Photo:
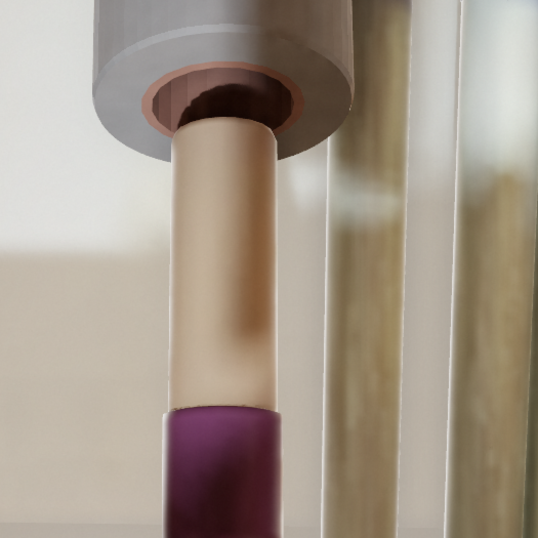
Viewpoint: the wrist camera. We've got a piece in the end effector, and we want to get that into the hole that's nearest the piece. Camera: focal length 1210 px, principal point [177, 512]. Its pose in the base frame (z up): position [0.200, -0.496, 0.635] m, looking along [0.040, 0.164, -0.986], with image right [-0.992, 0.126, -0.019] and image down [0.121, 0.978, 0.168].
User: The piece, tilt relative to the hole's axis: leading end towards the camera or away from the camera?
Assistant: towards

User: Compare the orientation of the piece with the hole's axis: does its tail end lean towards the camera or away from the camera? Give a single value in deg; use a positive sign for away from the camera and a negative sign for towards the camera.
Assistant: 7

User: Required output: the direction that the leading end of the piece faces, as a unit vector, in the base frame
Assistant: [-0.12, -0.96, -0.24]

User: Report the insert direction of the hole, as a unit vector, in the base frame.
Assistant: [-0.11, -0.93, -0.36]

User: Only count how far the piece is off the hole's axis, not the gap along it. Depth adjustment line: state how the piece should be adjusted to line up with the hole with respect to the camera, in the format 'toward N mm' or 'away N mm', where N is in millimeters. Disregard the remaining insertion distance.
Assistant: away 0.7 mm

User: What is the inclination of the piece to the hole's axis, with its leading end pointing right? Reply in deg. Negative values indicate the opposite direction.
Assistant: 0
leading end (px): [223, 133]
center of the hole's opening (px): [222, 106]
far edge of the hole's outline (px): [222, 142]
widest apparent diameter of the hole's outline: 142 px
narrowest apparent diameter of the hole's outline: 74 px
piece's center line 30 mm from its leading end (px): [222, 455]
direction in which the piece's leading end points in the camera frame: [0.01, -1.00, 0.08]
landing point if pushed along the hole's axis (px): [223, 102]
